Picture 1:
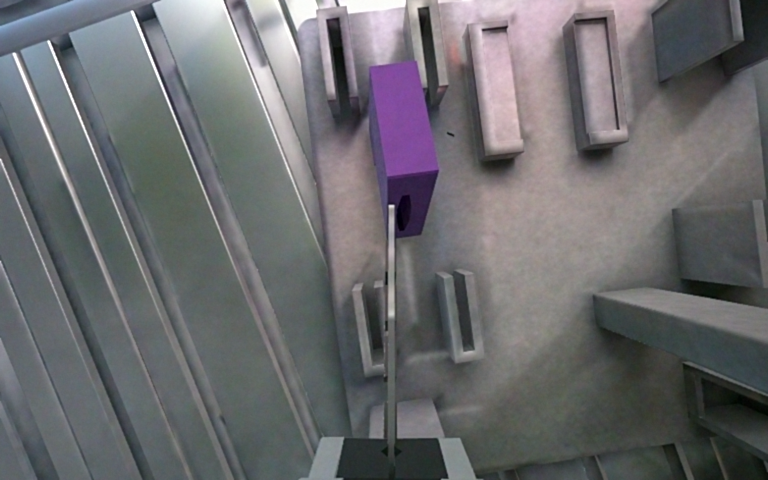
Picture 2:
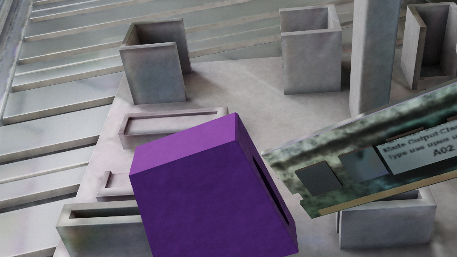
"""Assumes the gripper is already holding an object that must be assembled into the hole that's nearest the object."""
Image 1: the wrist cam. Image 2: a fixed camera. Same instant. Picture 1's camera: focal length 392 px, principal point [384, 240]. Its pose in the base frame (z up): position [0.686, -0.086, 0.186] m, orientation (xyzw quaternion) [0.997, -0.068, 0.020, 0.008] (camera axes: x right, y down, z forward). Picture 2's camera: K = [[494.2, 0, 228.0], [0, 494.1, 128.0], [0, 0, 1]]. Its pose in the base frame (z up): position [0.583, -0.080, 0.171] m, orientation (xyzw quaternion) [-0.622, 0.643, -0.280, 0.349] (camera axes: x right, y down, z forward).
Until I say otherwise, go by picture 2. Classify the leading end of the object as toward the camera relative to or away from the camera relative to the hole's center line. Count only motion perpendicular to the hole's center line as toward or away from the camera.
Toward
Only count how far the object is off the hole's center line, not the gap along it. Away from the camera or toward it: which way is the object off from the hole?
toward
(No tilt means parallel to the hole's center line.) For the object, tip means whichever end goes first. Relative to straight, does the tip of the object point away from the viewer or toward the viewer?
away
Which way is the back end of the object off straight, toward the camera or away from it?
Toward the camera, by 13°.
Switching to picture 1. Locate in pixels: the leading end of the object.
[390, 232]
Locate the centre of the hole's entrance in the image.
[403, 215]
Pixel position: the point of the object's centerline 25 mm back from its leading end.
[390, 309]
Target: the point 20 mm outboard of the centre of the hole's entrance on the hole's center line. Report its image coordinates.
[413, 273]
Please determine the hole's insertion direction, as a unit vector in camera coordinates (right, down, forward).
[-0.14, -0.95, 0.29]
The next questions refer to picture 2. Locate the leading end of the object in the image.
[287, 186]
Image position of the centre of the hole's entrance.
[271, 192]
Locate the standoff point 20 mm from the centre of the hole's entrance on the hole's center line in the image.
[331, 174]
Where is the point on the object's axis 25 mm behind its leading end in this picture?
[364, 161]
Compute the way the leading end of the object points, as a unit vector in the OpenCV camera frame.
[-0.82, 0.34, 0.46]
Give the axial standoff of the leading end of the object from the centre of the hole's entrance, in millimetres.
7.0
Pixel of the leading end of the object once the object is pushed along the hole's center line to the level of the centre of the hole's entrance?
[266, 193]
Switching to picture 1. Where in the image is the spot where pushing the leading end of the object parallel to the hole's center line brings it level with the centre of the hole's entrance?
[387, 211]
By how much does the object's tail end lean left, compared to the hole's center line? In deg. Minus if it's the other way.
8
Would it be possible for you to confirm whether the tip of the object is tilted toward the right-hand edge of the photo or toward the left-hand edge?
It is tilted toward the right-hand edge.
